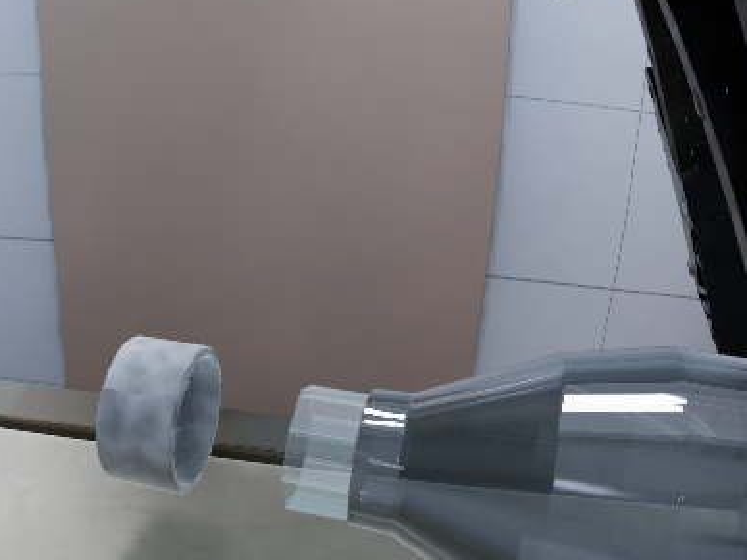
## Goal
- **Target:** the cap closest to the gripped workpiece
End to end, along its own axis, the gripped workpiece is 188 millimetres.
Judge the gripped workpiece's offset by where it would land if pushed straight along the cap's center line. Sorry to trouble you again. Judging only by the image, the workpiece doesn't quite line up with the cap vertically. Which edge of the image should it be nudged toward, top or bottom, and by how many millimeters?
Top, 1.2 mm
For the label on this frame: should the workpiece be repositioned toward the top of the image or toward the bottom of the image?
Top
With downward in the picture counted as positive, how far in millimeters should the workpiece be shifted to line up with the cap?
-1.2 mm
